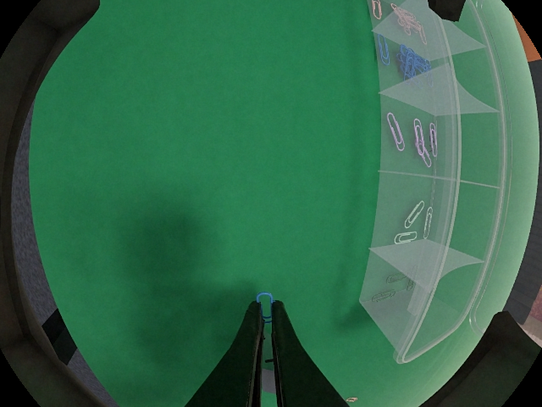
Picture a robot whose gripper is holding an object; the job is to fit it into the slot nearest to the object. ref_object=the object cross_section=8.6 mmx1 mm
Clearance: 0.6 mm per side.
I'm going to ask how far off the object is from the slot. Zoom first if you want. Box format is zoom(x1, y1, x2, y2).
zoom(190, 240, 340, 390)
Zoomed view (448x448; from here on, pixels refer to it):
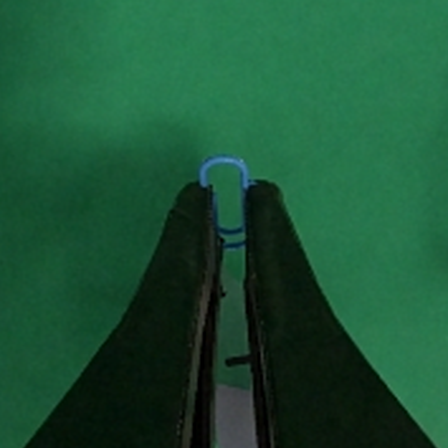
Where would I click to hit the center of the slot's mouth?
x=249, y=358
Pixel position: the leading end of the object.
x=231, y=247
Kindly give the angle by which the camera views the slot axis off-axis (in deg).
36.8
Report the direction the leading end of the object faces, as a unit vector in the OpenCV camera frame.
[0.01, 0.87, 0.49]
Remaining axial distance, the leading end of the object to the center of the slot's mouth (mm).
27.9 mm
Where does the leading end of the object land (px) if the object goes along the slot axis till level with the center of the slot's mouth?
x=233, y=341
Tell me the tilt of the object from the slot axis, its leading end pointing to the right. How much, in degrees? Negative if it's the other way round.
0.4
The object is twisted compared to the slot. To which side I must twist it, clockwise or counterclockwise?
Counterclockwise
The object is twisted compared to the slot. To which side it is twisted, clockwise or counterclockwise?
Clockwise
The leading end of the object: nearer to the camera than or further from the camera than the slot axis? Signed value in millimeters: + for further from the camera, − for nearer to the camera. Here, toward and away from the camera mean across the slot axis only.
4.8
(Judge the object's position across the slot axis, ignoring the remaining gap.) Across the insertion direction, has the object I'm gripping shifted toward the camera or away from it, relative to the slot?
It has shifted away from the camera.
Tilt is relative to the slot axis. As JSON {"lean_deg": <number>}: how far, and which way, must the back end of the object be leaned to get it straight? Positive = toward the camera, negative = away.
{"lean_deg": -18.6}
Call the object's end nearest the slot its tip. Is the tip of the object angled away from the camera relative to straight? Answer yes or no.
yes
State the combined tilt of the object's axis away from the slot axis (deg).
18.6
